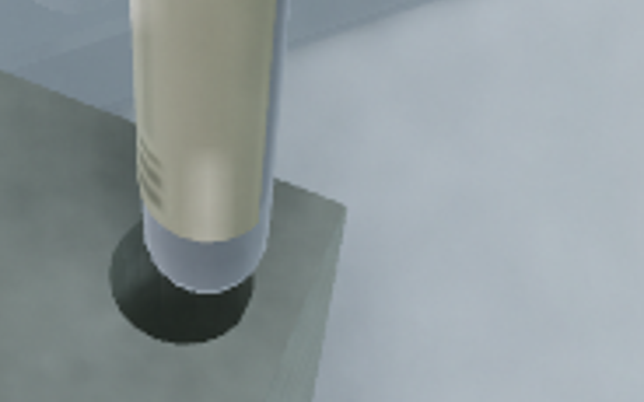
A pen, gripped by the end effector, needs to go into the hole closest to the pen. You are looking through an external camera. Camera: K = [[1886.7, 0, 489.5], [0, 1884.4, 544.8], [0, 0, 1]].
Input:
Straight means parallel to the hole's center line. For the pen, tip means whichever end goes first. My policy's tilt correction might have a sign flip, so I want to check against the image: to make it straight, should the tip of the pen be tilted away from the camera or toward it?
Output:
The tip should be tilted away from the camera.

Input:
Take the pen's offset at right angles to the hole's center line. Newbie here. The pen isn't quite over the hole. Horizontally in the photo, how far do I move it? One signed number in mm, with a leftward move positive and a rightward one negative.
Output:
+1.7 mm

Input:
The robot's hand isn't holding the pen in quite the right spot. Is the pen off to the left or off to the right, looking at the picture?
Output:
It's off to the right.

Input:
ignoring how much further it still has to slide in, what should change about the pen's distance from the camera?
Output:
make it closer
